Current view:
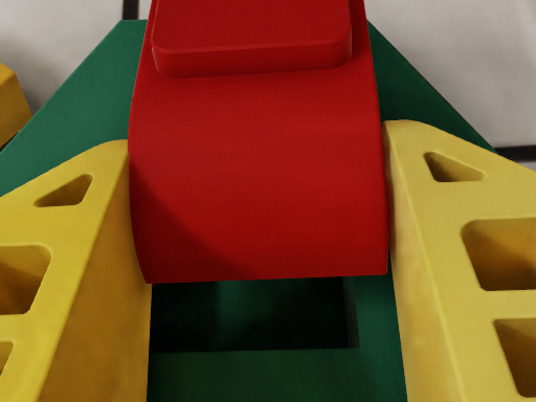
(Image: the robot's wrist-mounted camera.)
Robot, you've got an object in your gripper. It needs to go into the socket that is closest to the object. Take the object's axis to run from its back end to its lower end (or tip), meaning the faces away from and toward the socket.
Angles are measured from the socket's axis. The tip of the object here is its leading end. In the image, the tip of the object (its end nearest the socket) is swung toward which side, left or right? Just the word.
right
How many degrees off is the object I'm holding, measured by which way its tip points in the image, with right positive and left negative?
4°
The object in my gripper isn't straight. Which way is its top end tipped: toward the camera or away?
Away from the camera.
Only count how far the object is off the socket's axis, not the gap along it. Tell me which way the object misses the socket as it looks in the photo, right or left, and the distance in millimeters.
Right, 4.1 millimeters
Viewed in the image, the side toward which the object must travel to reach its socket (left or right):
Left
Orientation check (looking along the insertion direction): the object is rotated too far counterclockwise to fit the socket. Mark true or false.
False
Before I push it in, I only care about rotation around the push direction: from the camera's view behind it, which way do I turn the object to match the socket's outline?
Counterclockwise
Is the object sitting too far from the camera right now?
Yes
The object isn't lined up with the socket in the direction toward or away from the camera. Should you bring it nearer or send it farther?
Nearer
